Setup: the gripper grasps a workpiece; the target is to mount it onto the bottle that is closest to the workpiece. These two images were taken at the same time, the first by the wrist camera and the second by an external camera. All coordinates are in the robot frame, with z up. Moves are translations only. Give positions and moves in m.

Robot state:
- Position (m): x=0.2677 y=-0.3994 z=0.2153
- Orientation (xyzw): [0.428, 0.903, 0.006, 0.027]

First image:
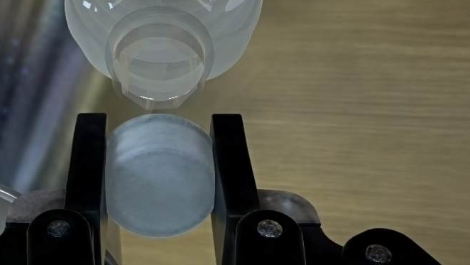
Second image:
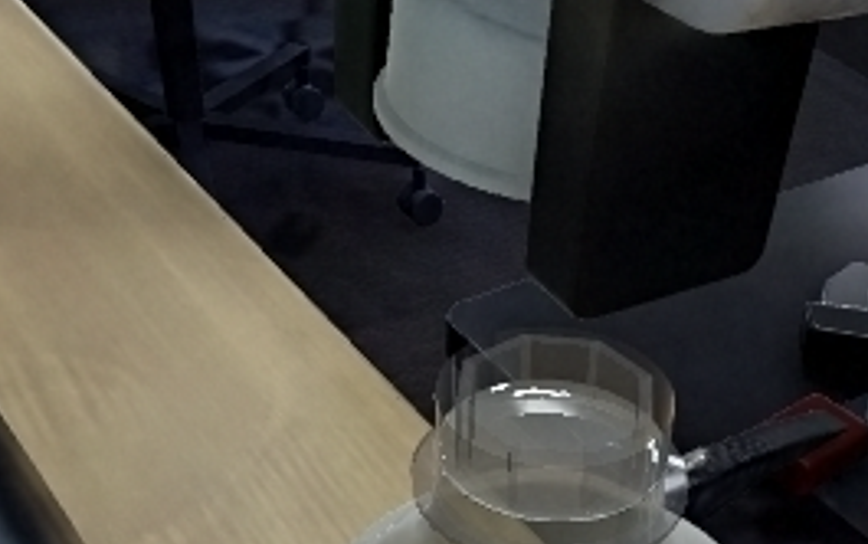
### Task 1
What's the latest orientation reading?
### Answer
[0.428, 0.903, 0.006, 0.027]
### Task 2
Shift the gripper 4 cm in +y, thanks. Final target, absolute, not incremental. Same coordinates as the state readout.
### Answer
x=0.2677 y=-0.3594 z=0.2153
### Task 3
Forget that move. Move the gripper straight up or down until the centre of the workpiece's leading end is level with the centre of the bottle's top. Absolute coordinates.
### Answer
x=0.2677 y=-0.3994 z=0.1844
